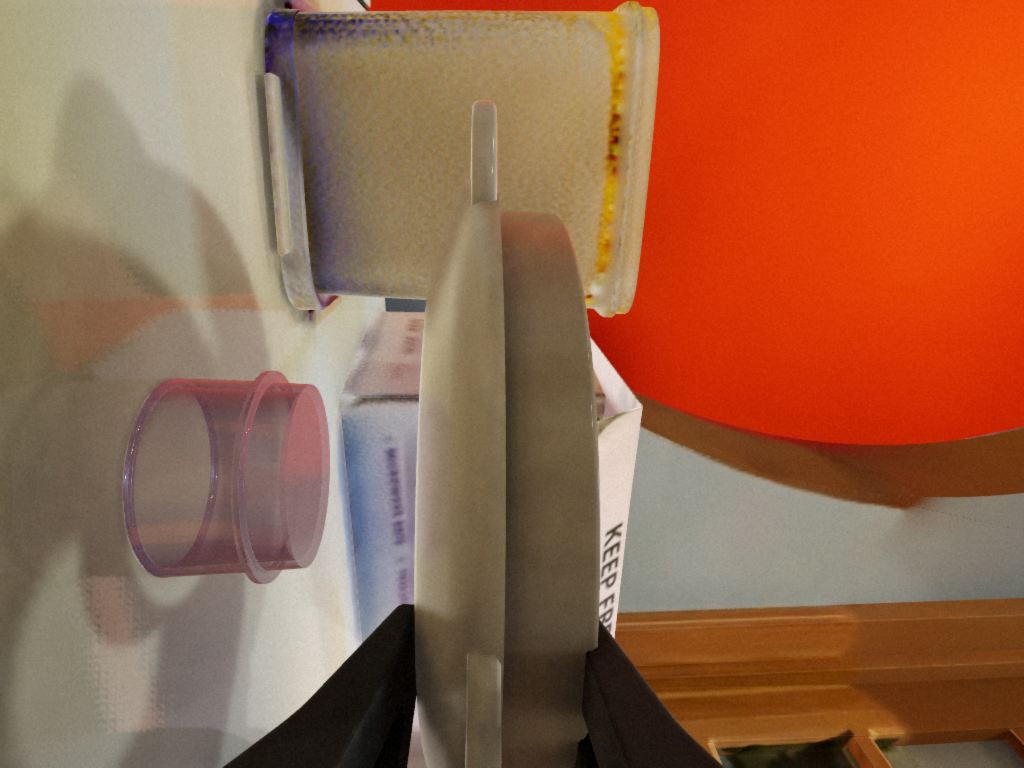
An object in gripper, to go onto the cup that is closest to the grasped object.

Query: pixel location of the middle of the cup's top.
[310, 474]
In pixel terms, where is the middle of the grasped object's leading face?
[431, 490]
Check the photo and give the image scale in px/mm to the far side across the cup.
1.1
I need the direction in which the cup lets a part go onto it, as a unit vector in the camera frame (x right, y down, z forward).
[-1.00, 0.00, -0.07]
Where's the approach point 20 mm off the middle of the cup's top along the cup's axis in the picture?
[401, 473]
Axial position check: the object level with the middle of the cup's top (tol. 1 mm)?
no
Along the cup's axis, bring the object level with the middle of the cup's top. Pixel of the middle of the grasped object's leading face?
[313, 492]
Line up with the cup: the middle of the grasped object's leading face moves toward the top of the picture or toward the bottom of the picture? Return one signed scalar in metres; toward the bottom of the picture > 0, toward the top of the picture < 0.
-0.0040
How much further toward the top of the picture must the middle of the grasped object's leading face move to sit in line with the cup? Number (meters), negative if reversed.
+0.0040
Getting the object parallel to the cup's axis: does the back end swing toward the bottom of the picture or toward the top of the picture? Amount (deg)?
1 degree up
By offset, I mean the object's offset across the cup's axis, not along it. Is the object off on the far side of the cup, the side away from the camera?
Yes
